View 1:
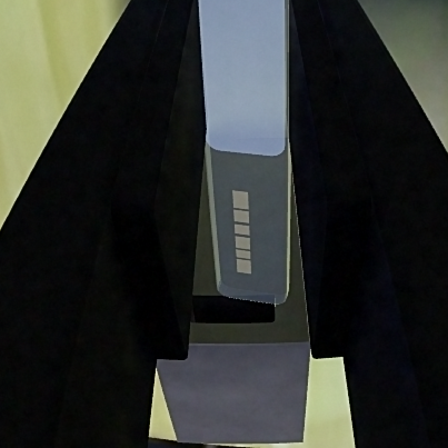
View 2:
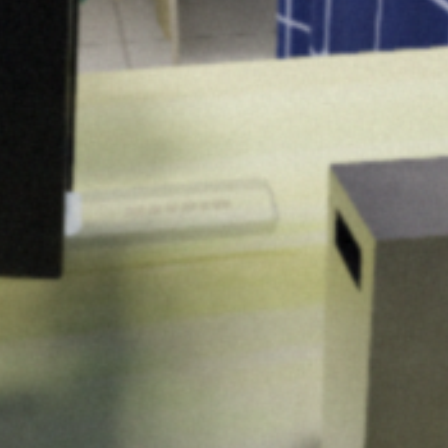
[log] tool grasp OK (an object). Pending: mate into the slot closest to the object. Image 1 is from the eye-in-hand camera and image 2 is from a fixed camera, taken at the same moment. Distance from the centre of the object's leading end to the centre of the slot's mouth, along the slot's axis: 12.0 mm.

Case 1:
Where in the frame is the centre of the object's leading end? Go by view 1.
(253, 296)
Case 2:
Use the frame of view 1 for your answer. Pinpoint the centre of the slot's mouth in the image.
(232, 309)
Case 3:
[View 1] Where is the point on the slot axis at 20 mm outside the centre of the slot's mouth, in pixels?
(226, 239)
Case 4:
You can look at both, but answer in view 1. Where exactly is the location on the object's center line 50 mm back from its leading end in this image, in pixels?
(243, 36)
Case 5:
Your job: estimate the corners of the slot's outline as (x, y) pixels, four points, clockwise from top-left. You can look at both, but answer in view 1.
(191, 295), (274, 294), (275, 322), (187, 322)
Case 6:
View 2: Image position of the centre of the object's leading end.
(273, 203)
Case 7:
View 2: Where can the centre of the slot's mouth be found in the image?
(347, 247)
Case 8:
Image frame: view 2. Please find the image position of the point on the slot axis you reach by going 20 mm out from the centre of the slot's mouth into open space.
(231, 256)
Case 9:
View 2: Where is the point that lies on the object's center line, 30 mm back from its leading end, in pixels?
(97, 217)
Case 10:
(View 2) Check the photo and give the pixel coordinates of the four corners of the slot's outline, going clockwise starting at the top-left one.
(336, 205), (361, 251), (359, 293), (334, 244)
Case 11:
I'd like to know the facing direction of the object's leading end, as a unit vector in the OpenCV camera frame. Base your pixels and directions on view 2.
[0.99, -0.08, 0.11]
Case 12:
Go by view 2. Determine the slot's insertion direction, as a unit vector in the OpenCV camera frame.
[0.99, -0.07, 0.12]
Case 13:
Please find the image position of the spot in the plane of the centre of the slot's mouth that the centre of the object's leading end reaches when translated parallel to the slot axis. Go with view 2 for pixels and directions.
(342, 198)
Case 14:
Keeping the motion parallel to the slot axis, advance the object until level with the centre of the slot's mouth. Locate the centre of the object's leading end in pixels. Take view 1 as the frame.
(254, 335)
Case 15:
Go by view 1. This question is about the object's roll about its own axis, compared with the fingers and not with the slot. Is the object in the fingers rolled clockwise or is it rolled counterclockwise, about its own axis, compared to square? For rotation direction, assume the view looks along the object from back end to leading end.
clockwise
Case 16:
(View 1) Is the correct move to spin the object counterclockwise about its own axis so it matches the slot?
yes
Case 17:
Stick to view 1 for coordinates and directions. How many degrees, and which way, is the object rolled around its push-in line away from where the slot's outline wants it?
13° clockwise.
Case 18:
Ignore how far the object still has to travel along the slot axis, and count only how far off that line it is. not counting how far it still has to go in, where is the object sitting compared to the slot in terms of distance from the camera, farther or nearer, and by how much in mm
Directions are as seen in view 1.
nearer, 7.5 mm
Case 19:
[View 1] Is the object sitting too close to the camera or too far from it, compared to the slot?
Too close
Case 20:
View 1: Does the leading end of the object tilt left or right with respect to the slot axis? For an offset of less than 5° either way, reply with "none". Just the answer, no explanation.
none
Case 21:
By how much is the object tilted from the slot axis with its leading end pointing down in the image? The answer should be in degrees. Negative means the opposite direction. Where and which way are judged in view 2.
-1
